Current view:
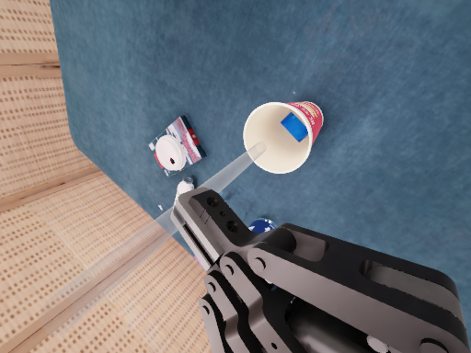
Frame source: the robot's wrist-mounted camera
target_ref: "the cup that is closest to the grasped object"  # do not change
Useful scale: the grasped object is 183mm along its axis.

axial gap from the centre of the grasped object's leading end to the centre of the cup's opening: 2.9 cm
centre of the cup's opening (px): [274, 140]
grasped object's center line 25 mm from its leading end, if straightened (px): [248, 155]
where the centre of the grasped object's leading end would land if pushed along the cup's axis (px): [273, 139]
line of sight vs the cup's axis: 28°
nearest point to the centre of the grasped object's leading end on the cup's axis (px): [262, 148]

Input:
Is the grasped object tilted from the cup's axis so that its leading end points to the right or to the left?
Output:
left

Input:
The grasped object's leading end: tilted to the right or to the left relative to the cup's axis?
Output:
left
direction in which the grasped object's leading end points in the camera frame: [0.45, -0.40, 0.80]
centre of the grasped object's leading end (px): [261, 147]
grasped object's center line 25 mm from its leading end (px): [251, 155]
